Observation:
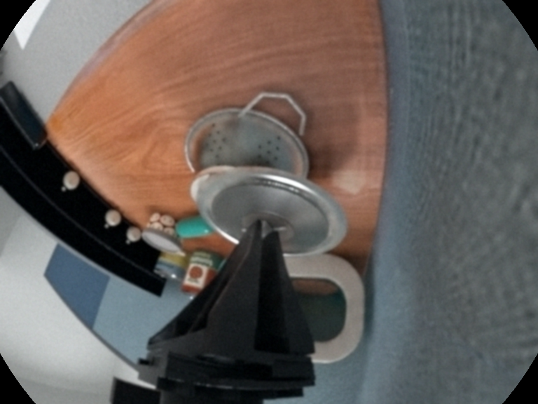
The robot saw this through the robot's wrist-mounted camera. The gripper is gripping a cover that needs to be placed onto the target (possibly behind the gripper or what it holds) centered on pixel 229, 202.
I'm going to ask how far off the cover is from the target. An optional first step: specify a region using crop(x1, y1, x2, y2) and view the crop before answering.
crop(130, 60, 440, 370)
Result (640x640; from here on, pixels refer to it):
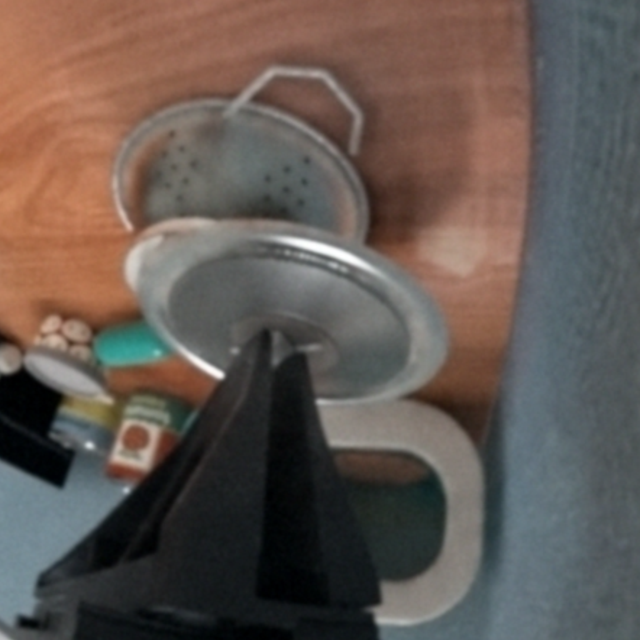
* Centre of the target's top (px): [205, 294]
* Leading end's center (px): [286, 336]
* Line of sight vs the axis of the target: 57 deg
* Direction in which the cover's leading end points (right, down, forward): [0.21, -0.79, 0.58]
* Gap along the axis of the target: 11 mm
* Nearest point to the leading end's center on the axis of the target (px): [196, 320]
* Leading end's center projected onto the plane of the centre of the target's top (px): [292, 308]

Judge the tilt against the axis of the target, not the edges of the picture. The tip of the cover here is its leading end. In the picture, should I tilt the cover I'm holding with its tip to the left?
Yes

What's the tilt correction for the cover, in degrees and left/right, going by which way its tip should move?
2° left

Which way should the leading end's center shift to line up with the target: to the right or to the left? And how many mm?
Left, 30 mm

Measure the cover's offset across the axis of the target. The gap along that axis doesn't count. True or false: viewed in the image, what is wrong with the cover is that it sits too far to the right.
True
